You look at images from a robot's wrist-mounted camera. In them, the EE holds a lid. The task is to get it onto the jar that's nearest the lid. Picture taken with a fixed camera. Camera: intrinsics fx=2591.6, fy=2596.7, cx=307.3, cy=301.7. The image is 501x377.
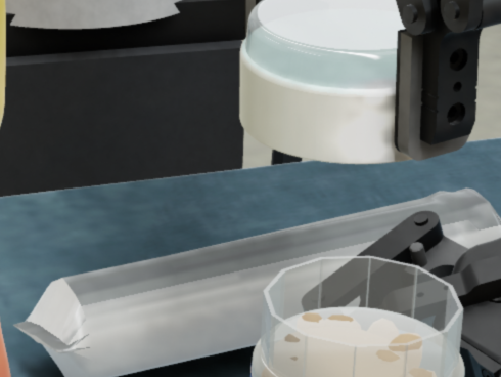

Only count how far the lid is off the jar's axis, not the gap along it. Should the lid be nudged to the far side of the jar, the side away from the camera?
Yes

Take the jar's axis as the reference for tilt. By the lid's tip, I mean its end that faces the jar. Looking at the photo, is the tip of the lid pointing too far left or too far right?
It's pointing too far right.

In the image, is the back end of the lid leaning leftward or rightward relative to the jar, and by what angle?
Leftward, 2°

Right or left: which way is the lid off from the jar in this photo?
It's off to the left.

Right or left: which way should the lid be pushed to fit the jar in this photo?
It should be pushed to the right.

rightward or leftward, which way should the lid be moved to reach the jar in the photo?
rightward
